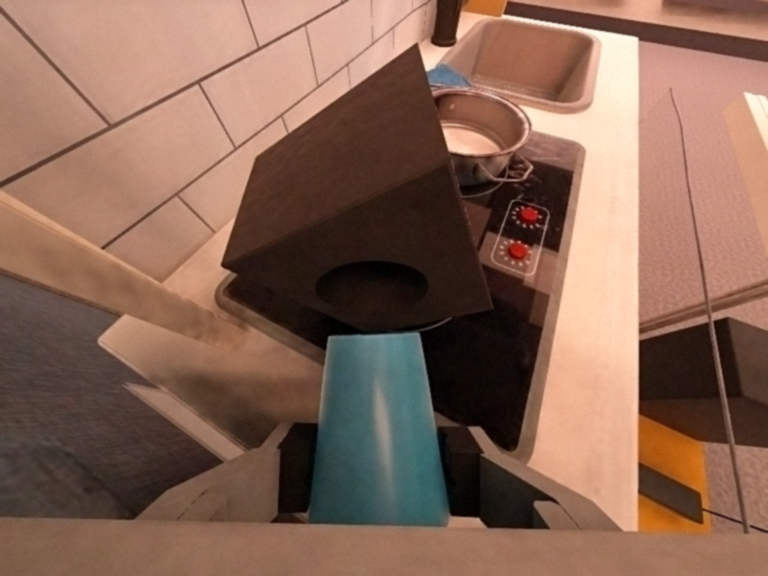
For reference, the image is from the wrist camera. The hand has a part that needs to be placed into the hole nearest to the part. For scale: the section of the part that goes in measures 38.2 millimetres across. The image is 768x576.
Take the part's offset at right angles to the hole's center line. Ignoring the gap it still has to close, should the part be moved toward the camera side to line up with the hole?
Yes
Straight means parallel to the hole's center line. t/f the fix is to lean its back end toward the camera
true
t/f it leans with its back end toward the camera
false
